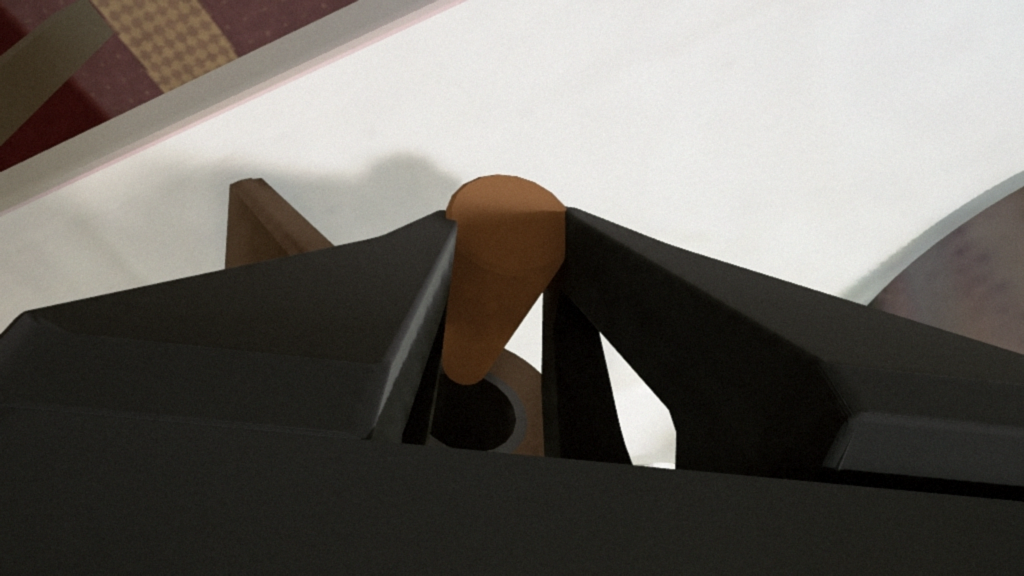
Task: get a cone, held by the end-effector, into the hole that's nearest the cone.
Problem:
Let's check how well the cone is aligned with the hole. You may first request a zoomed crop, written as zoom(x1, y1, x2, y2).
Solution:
zoom(280, 140, 680, 540)
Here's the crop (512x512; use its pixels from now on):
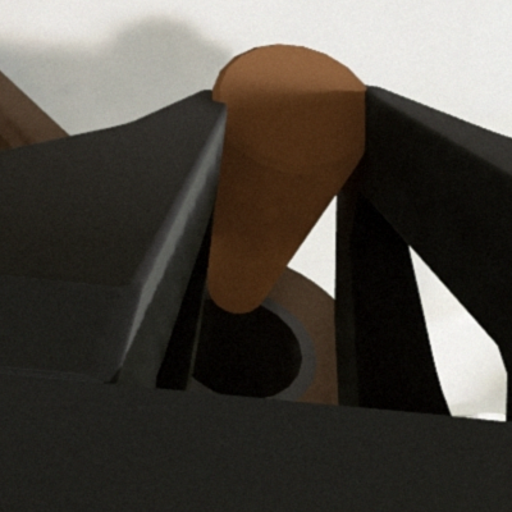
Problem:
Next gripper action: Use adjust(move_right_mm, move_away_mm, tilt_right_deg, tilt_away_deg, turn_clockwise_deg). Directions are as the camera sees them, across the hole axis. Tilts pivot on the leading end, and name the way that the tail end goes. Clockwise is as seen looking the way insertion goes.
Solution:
adjust(2.7, -7.9, 0, 16, 0)
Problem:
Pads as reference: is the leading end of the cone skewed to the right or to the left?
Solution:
Left
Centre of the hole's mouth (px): [238, 346]
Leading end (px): [235, 292]
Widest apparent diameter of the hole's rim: 131 px
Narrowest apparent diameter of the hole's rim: 96 px
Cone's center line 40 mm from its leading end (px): [297, 102]
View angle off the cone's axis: 30°
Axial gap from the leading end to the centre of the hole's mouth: 1 mm
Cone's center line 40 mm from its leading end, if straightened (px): [321, 42]
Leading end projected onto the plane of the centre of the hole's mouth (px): [233, 298]
